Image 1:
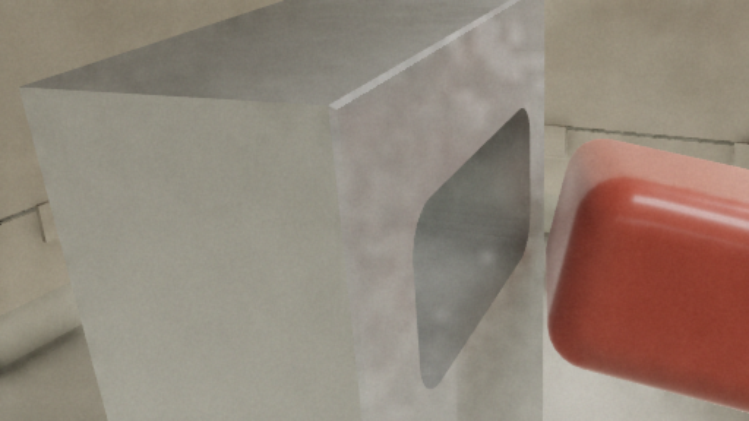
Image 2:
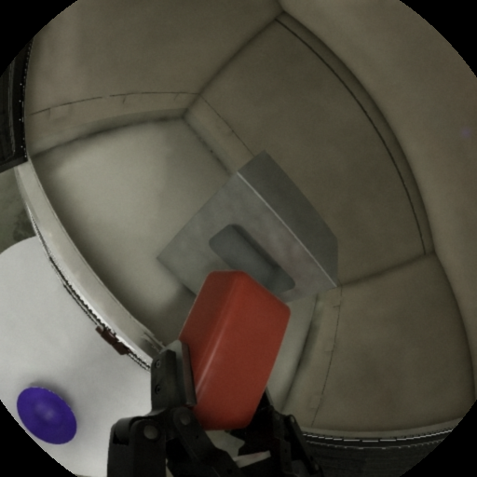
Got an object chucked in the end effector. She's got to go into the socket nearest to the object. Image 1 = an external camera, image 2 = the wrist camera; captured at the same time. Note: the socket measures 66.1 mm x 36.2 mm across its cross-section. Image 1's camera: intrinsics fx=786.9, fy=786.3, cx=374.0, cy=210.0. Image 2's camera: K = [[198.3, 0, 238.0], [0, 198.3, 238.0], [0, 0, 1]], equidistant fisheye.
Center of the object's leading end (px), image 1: [558, 229]
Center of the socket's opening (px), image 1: [483, 234]
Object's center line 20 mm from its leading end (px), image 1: [658, 253]
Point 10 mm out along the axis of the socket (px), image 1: [533, 240]
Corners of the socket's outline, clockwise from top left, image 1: [409, 217], [530, 98], [530, 245], [422, 408]
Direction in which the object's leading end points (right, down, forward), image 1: [-0.96, -0.23, 0.15]
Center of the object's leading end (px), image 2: [254, 288]
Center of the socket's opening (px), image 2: [251, 265]
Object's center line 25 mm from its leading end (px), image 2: [242, 322]
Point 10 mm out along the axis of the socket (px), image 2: [247, 275]
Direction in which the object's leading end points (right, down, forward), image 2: [0.35, -0.80, 0.49]
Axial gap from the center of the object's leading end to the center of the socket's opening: 12.1 mm
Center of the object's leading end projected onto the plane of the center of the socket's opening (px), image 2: [260, 276]
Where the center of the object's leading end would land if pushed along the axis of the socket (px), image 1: [501, 222]
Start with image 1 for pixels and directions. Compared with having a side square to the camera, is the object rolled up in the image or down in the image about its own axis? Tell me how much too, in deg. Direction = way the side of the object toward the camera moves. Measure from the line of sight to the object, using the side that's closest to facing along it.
13° down
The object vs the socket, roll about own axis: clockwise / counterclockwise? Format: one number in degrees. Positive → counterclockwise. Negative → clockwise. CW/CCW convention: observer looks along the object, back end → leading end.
-13
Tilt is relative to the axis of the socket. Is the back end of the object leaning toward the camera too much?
No
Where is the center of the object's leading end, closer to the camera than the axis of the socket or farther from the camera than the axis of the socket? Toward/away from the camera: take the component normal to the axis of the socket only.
Farther
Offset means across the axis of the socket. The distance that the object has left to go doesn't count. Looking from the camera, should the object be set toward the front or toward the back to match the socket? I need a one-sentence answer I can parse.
It should be set toward the front.
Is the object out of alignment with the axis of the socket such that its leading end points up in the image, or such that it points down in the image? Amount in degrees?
6° up
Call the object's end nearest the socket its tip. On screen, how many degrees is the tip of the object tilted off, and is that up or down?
6°, up
